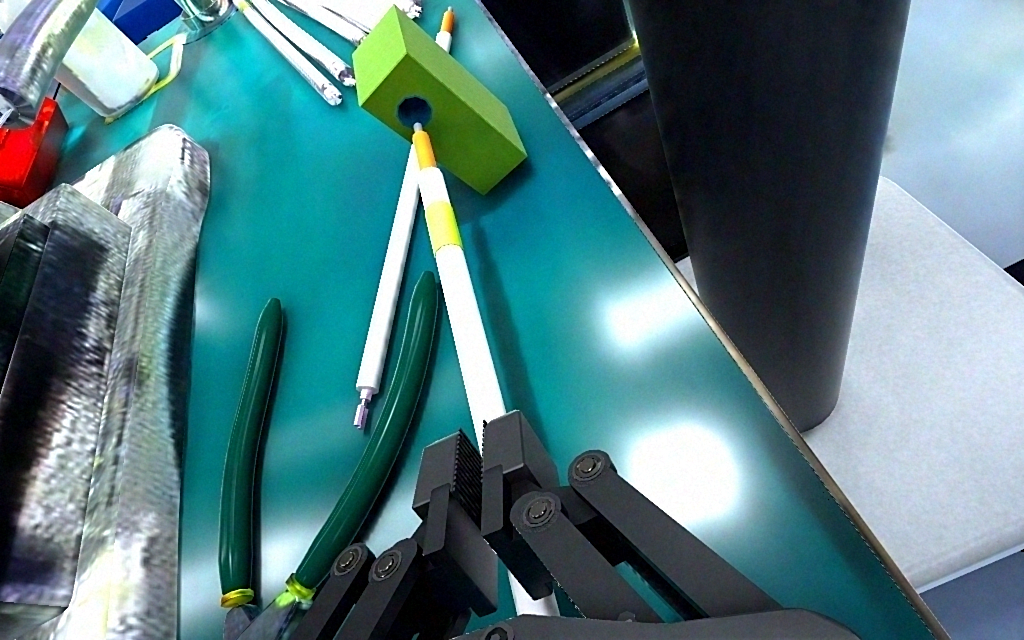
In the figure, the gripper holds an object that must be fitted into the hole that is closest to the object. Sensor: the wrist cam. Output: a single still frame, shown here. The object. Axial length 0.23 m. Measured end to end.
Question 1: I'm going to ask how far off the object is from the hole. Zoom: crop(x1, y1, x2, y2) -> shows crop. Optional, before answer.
crop(370, 60, 480, 170)
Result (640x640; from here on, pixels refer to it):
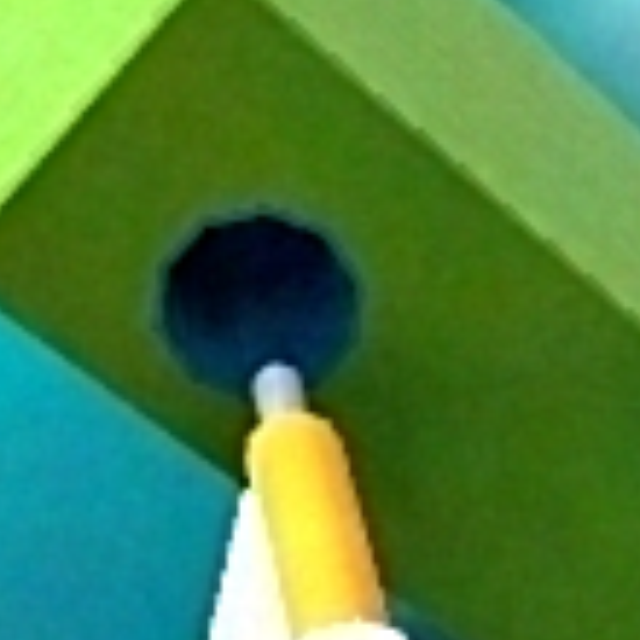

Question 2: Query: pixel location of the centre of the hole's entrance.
[259, 305]

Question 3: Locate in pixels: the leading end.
[276, 380]

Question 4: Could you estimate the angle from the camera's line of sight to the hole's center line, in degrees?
31

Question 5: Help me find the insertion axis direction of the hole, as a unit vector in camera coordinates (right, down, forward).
[-0.24, -0.77, 0.60]

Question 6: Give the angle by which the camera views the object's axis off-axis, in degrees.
36

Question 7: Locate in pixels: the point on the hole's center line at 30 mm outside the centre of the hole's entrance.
[337, 630]

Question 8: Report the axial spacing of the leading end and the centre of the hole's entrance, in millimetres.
1.5

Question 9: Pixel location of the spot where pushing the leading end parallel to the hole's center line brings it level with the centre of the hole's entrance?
[272, 366]

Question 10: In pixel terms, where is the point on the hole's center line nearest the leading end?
[262, 320]

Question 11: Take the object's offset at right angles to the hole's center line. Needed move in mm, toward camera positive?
3.8 mm

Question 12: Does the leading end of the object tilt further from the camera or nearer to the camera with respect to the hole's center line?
Nearer

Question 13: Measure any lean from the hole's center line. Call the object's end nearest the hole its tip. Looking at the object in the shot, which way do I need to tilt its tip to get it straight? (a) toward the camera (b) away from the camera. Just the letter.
b

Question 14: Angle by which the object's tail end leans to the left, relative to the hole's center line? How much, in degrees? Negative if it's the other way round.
0
